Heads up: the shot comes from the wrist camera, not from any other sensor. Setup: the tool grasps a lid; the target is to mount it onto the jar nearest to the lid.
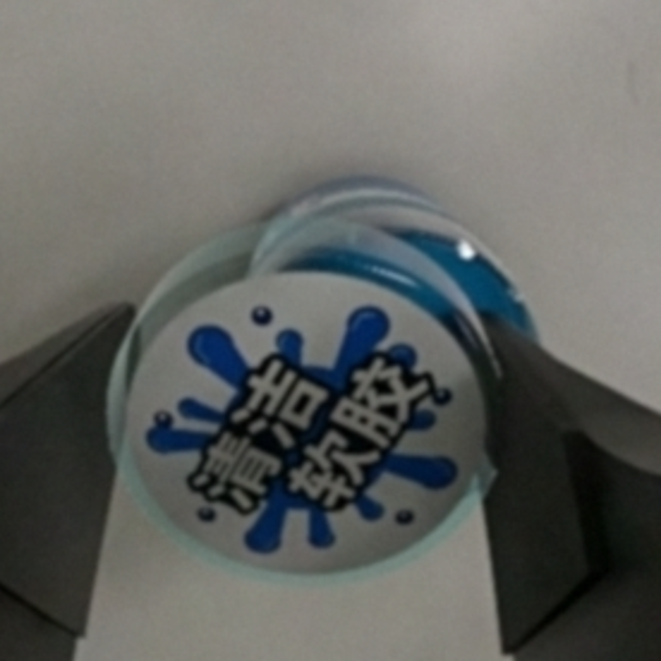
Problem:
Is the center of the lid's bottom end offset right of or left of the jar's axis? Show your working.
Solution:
Leading end at x=307, y=394, jar at x=389, y=389
Gap along the axis ≈ 12.1 mm
Pushed straight on, it lands at x=307, y=369
Its miss has a component of 79.0 px left
Scale that way ≈ 5.17 px/mm
Offset = 79.0 / 5.17 = 15.3 mm
So: Left
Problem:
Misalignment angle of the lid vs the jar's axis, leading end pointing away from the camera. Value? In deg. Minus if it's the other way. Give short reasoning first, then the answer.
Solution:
Leading end at x=307, y=394
10 mm back along its center line: x=306, y=423
If it were straight, that would be at x=307, y=419
The difference has a component of 4.4 px away from the camera
At about 5.38 px/mm, that's 4.4 / 5.38 = 0.8 mm
Its back end leans asin(0.8 / 10) = 5° that way, so its leading end points towards the camera
So: -5
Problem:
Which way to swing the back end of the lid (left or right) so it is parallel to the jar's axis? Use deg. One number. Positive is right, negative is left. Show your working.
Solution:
Leading end at x=307, y=394
10 mm back along its center line: x=306, y=423
If it were straight, that would be at x=307, y=419
The difference has a component of 2.4 px left
At about 6.02 px/mm, that's 2.4 / 6.02 = 0.4 mm
Its back end leans asin(0.4 / 10) = 2° that way, so its leading end points right
So: 2
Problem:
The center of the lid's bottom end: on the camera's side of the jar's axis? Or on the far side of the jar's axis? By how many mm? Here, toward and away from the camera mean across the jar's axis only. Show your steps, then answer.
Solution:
Leading end at x=307, y=394, jar at x=389, y=389
Gap along the axis ≈ 12.1 mm
Pushed straight on, it lands at x=307, y=369
Its miss has a component of 31.4 px towards the camera
Scale that way ≈ 4.72 px/mm
Offset = 31.4 / 4.72 = 6.7 mm
So: Camera's side, 6.7 mm
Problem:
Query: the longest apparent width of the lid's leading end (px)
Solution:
364 px
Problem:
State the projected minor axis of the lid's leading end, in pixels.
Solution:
318 px
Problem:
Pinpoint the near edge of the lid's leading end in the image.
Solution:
x=277, y=218
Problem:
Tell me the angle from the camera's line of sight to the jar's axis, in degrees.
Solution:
25°
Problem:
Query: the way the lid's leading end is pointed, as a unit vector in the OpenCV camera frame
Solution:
[0.02, -0.30, 0.95]
